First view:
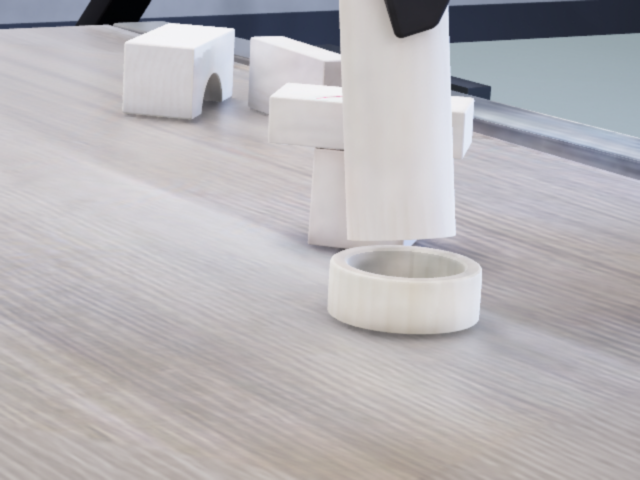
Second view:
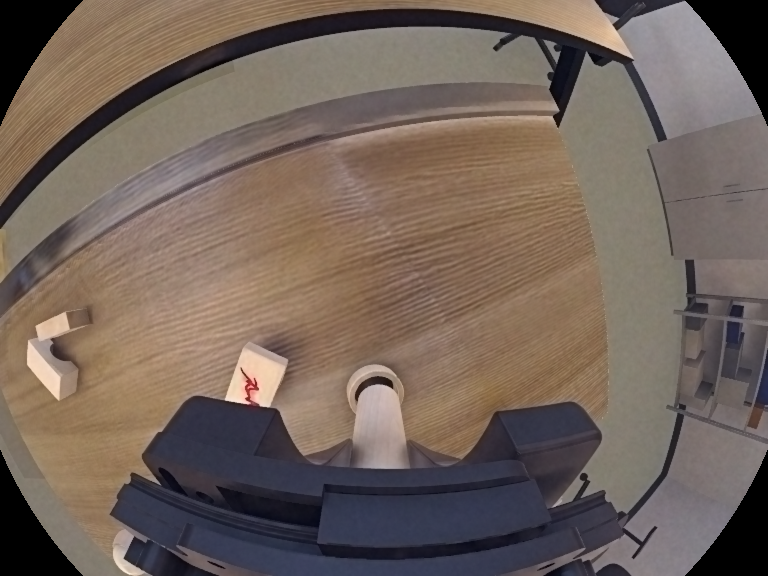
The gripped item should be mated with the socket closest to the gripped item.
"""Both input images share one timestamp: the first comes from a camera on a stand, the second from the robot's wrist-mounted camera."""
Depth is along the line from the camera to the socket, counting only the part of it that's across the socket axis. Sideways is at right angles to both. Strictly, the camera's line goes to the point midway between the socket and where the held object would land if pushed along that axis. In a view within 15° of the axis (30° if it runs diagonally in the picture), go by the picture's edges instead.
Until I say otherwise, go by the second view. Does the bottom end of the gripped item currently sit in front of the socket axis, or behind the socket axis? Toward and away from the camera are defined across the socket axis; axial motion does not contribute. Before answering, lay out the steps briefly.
The second view: leading end at [378, 402], socket at [376, 396]
The first view: leading end at [401, 237], socket at [406, 262]
Let g be the gap along the axis, d the offset away from the second view's camera, and s the offset to the right in the second view
s ≈ -0.8 mm
In the second view it looks 4.6 mm out along the axis: 0.45 g + 0.89 d = 4.6
In the first view it looks 6.7 mm out along the axis: 0.97 g - 0.16 d - 0.18 s = 6.7
Solving: g = 7.0 mm, d = 1.6 mm
=> Behind
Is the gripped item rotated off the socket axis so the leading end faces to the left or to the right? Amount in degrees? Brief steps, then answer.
Leading end at [378, 402]
50 mm back along its center line: [378, 442]
If it were straight, that would be at [396, 438]
The difference has a component of 17.4 px to the left
At about 1.76 px/mm, that's 17.4 / 1.76 = 9.9 mm
Its tail end leans asin(9.9 / 50) = 11° that way, so its leading end points to the right
=> 11° right
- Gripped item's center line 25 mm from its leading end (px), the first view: [397, 147]
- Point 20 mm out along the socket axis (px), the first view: [410, 191]
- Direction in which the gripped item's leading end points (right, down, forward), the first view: [0.04, 1.00, 0.05]
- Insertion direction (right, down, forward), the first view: [-0.05, 0.97, 0.23]
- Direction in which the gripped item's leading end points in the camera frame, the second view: [-0.02, -0.09, 1.00]
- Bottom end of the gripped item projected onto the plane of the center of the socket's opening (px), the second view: [376, 399]
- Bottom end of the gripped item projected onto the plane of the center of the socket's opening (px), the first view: [399, 262]
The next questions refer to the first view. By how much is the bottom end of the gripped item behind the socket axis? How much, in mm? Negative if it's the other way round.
-0.5
